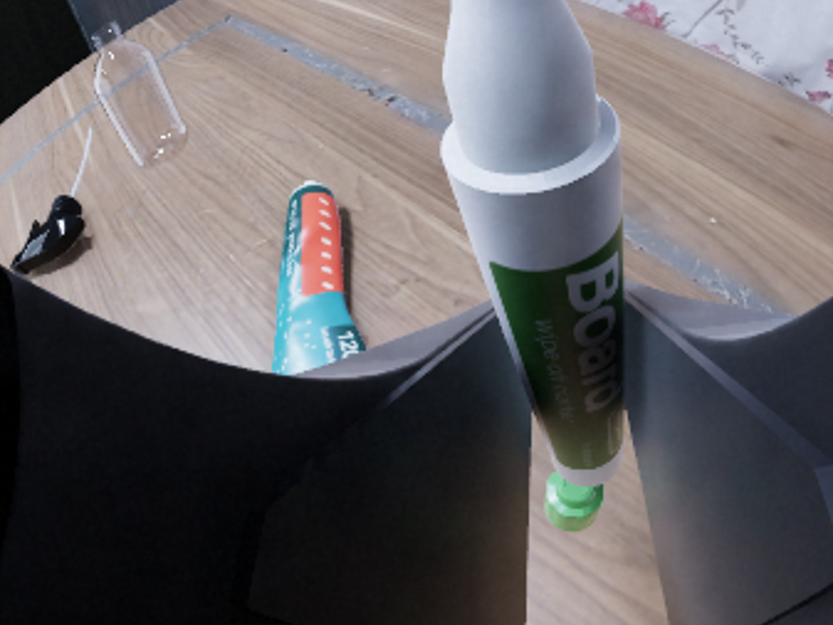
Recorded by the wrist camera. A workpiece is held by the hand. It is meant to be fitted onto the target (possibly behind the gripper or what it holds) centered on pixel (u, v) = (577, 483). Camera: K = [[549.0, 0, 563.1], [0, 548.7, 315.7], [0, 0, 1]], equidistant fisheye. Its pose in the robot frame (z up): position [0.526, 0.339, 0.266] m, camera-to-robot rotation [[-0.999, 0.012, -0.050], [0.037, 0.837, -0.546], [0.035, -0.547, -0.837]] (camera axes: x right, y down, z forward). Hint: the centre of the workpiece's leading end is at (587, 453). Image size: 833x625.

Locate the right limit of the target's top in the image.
(596, 487)

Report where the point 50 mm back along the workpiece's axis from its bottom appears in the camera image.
(569, 349)

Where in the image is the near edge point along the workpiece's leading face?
(580, 487)

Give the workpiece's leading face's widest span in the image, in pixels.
72 px

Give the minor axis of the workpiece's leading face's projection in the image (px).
66 px

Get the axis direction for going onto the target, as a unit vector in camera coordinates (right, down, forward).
[-0.04, 0.55, 0.84]

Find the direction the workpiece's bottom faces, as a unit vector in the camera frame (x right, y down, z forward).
[0.10, 0.55, 0.83]

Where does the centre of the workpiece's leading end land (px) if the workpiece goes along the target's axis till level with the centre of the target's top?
(582, 477)

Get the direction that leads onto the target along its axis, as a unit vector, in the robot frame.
[0.00, 0.00, -1.00]

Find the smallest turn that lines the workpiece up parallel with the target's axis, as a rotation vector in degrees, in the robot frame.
[-1, -8, 0]

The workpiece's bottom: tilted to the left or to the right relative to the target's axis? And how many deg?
Right, 8°

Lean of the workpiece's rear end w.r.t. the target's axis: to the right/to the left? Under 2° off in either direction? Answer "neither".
Left

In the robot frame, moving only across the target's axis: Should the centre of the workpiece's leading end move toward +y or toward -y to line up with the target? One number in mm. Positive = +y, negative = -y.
+2

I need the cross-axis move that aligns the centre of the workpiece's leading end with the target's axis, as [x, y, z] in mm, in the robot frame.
[1.5, 1.7, 0.0]

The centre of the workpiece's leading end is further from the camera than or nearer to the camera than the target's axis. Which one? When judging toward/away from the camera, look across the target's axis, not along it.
Further

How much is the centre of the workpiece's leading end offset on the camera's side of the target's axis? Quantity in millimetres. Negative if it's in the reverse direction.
-2

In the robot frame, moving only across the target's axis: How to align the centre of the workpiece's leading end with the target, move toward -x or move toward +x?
+x
